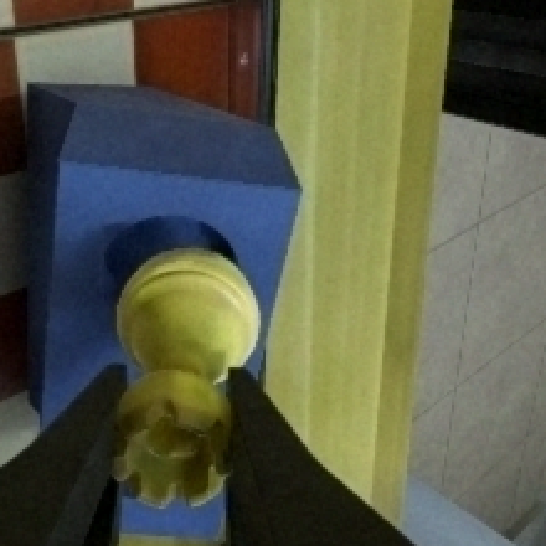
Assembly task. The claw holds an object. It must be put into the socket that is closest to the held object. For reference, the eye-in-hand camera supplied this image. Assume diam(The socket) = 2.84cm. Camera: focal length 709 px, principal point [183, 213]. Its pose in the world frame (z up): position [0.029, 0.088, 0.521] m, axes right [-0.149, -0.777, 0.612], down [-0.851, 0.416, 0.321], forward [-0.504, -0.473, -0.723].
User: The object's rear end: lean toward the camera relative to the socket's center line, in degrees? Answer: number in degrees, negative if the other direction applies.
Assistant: 4
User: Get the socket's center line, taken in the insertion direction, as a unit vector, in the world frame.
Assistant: [-0.06, -0.58, -0.81]
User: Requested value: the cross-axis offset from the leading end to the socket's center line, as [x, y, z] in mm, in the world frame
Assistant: [-1.6, 3.2, -2.2]
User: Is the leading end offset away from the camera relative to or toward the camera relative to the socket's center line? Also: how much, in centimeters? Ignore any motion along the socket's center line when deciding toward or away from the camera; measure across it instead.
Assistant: 0.21 cm toward
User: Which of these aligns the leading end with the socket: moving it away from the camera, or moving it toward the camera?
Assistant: away
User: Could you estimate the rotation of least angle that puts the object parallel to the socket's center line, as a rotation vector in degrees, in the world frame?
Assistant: [5, -4, 3]
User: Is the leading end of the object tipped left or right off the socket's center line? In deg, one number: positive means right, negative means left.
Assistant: 6
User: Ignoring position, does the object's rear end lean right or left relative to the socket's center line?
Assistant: left
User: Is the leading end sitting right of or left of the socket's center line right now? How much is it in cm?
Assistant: 0.37 cm right
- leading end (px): [190, 302]
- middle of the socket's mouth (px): [169, 277]
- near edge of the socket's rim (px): [166, 215]
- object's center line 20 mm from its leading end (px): [182, 365]
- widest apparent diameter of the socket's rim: 141 px
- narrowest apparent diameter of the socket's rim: 119 px
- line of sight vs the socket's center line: 32°
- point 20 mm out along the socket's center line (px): [171, 338]
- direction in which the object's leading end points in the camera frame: [0.07, -0.38, 0.92]
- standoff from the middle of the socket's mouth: 1.22 cm
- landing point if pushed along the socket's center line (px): [187, 268]
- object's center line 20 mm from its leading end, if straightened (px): [194, 372]
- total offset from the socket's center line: 0.42 cm
